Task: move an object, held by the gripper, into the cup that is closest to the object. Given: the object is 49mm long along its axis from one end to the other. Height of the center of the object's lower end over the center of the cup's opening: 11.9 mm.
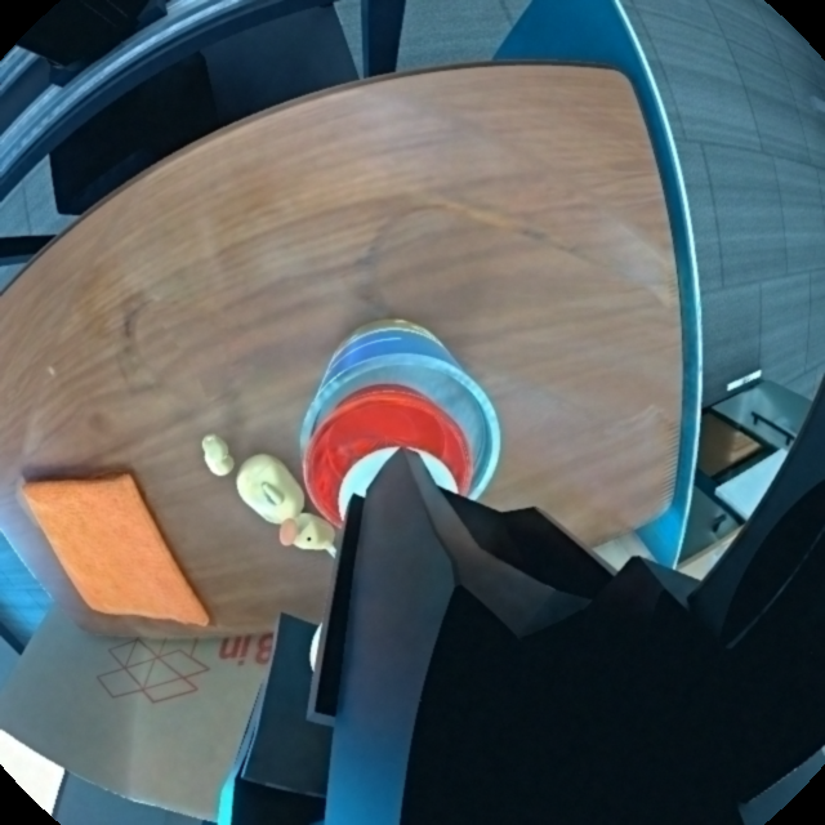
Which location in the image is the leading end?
[398, 501]
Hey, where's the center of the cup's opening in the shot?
[389, 477]
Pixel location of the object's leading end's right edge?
[457, 494]
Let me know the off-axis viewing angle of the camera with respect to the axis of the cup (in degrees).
32
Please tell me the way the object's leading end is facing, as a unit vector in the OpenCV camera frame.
[-0.08, -0.27, 0.96]
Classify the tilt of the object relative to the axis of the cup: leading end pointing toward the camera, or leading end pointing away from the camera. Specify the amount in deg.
6 degrees away
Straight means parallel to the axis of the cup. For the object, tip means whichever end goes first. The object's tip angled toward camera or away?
away
